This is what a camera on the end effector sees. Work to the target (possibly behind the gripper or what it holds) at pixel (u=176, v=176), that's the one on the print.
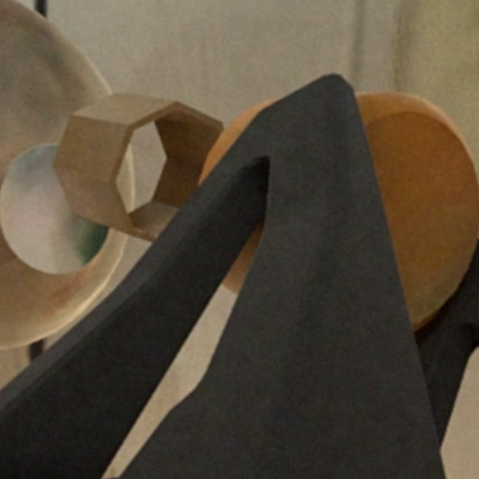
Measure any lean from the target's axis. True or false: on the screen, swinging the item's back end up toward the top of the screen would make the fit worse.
True
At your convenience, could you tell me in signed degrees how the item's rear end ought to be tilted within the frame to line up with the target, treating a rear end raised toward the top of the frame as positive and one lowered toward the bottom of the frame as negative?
-2°
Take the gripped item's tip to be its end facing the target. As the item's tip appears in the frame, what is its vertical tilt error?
Tip tilted down
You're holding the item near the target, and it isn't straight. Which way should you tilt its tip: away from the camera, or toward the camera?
toward
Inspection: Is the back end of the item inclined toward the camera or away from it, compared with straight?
The back end is inclined 4° toward the camera.
